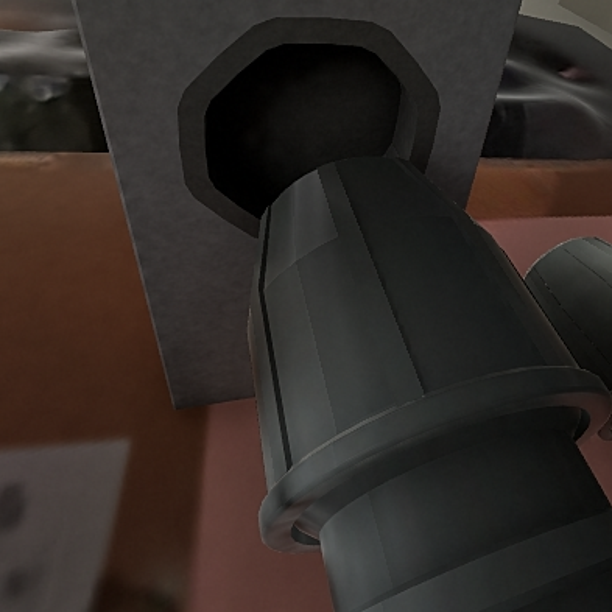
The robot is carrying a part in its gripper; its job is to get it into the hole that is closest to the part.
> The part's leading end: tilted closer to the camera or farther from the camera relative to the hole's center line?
Closer
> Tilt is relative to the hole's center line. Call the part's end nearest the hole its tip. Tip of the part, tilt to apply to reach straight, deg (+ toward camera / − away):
-8°
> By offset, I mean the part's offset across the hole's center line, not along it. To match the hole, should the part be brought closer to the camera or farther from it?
Closer
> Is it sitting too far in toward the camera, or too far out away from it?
Too far out away from it
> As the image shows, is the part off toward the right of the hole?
Yes
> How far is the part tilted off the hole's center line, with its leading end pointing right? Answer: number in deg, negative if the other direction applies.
-2
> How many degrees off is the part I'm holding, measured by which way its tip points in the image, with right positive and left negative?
-2°
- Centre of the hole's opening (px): (314, 145)
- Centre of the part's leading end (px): (347, 219)
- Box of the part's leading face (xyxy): [258, 151, 430, 275]
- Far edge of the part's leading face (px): (361, 267)
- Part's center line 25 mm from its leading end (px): (390, 334)
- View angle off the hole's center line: 33°
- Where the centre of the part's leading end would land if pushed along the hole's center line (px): (338, 190)
